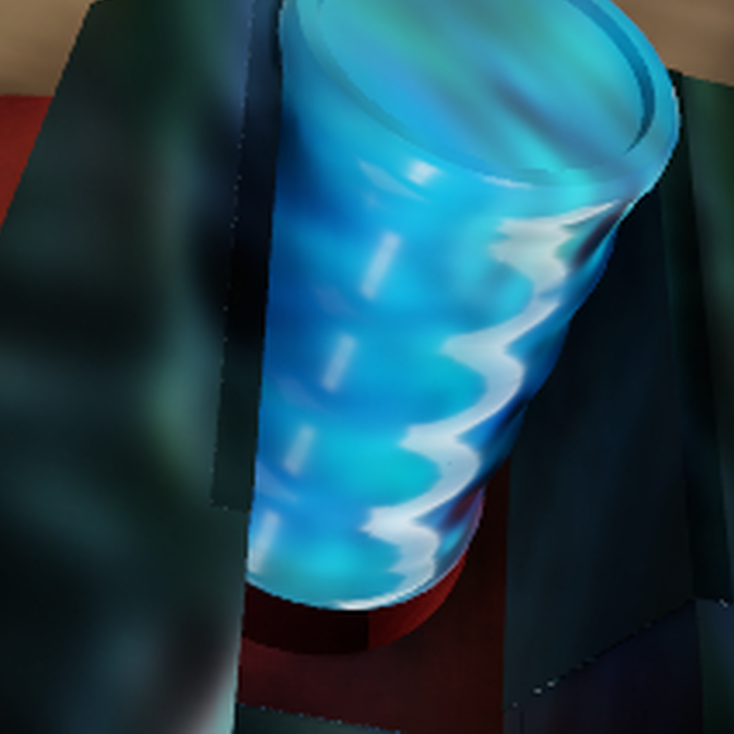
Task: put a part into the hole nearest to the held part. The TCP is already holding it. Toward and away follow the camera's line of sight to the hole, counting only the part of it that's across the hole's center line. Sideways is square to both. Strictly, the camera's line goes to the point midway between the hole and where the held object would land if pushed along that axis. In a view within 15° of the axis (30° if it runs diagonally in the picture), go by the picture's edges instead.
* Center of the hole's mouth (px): [295, 466]
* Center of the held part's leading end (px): [307, 460]
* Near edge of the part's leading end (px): [226, 577]
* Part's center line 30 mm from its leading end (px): [456, 114]
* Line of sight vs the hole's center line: 33 degrees
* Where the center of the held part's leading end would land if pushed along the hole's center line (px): [286, 491]
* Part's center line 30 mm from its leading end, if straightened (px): [480, 197]
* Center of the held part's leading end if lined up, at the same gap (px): [316, 434]
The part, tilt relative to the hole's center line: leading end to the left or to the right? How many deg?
Right, 7 degrees
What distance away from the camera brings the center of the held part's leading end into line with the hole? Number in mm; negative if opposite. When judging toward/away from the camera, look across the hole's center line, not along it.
1.9
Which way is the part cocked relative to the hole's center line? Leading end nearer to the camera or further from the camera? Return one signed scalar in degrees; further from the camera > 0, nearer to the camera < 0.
-9
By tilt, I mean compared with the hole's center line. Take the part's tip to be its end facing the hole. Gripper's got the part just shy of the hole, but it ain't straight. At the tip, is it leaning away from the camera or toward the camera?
Toward
